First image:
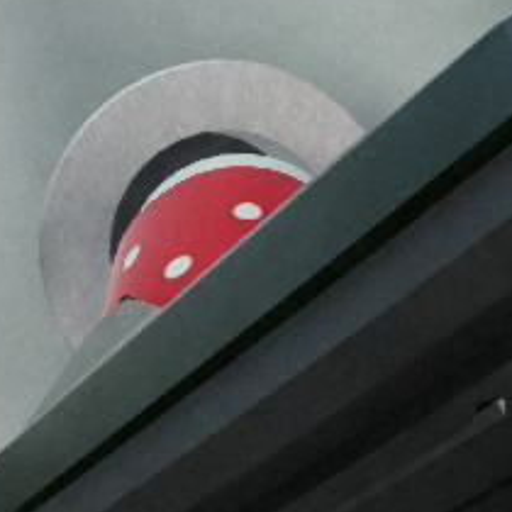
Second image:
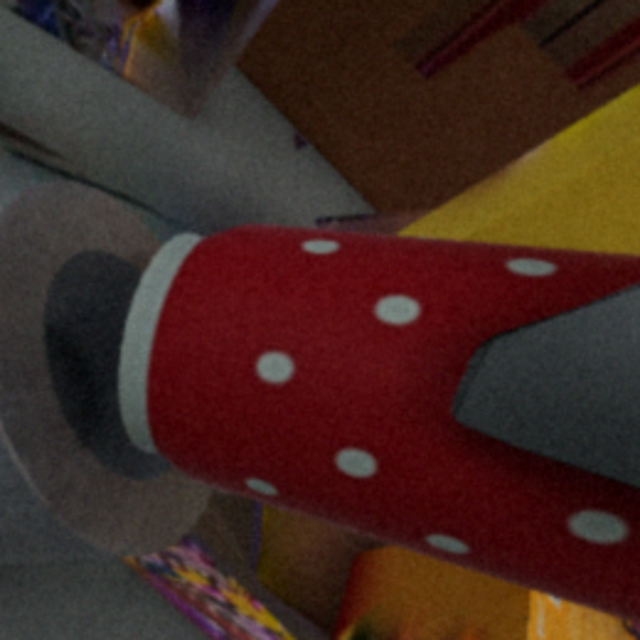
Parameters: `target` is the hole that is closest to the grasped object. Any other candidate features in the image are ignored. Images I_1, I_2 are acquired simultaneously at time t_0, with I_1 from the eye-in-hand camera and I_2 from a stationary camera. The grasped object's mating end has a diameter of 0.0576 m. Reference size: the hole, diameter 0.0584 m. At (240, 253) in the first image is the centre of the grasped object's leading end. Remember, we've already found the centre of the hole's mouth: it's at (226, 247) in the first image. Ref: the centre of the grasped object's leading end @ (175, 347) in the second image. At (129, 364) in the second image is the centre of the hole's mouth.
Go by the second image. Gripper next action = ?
Tilt the grasped object's rear end 26.5° up in the image and 2.2° toward the camera, pivoting on its leading end. Move the grasped object 1 mm toward the camera. Then guide it straight in.
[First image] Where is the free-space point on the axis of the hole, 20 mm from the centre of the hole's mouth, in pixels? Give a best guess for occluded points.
(241, 256)
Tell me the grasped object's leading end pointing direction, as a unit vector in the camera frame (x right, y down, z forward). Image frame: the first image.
[-0.04, -0.51, 0.86]
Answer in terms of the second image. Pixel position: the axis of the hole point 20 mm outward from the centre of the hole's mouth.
(197, 342)
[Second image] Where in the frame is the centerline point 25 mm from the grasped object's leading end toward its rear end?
(278, 368)
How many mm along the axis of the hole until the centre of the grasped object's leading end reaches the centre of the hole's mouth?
14 mm
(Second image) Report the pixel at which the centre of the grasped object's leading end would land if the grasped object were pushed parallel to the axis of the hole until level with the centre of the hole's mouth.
(130, 361)
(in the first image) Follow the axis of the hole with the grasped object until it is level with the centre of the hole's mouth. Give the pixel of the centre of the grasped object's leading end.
(230, 247)
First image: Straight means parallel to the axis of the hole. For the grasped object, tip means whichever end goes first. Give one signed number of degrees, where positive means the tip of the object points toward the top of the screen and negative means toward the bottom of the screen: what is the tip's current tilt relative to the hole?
24.8
